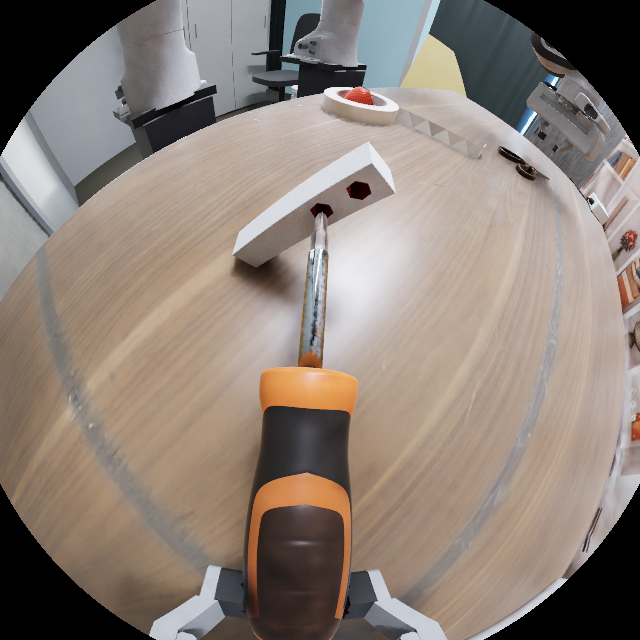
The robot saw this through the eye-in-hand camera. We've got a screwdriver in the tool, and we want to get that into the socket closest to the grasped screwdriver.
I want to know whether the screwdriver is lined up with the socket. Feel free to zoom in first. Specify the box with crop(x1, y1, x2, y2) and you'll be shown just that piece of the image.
crop(280, 180, 380, 280)
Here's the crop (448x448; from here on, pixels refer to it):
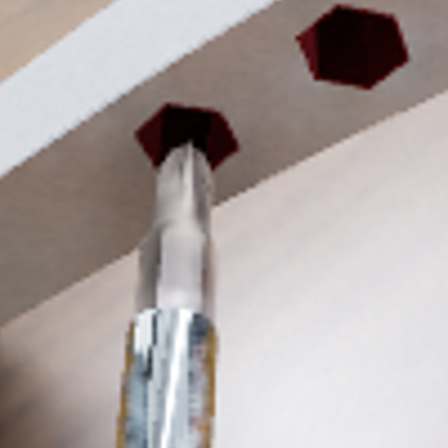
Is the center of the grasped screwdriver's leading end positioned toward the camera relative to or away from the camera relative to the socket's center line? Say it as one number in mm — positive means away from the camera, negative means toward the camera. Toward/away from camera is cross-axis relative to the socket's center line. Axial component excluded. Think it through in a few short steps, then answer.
Leading end at (188, 149), socket at (187, 140)
Gap along the axis ≈ 3.7 mm
Pushed straight in, it lands at (189, 126)
Its miss has a component of 14.0 px toward the camera
Scale that way ≈ 6.69 px/mm
Offset = 14.0 / 6.69 = 2.1 mm
=> -2.1
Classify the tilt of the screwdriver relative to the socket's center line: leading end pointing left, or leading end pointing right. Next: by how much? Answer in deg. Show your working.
Leading end at (188, 149)
30 mm back along its center line: (169, 383)
If it were straight, that would be at (170, 382)
The difference has a component of 0.2 px left
At about 11.31 px/mm, that's 0.2 / 11.31 = 0.0 mm
Its back end leans asin(0.0 / 30) = 0° that way
=> 0°
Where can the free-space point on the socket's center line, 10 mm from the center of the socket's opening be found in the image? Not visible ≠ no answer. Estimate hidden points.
(182, 206)
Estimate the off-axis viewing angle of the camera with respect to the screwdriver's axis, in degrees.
44°
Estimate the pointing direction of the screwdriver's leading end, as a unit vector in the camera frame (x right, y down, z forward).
[0.06, -0.93, 0.37]
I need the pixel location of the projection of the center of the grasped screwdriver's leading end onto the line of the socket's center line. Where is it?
(185, 163)
